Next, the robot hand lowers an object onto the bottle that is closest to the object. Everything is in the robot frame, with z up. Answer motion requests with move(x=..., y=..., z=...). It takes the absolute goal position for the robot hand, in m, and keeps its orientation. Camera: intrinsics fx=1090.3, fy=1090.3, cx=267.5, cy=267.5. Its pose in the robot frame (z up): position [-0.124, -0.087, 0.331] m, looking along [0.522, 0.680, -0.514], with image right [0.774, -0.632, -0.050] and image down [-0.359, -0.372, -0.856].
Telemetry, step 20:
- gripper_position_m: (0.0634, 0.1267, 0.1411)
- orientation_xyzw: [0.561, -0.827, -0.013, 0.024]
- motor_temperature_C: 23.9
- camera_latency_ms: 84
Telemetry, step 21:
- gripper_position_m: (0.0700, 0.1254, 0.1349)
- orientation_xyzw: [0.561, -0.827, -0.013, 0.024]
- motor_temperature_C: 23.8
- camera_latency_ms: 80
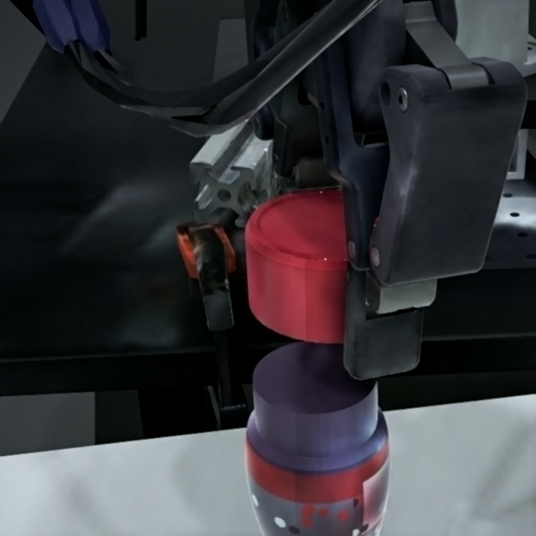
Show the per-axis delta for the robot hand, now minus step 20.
(0.0066, -0.0013, -0.0062)
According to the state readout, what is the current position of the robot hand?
(0.0700, 0.1254, 0.1349)
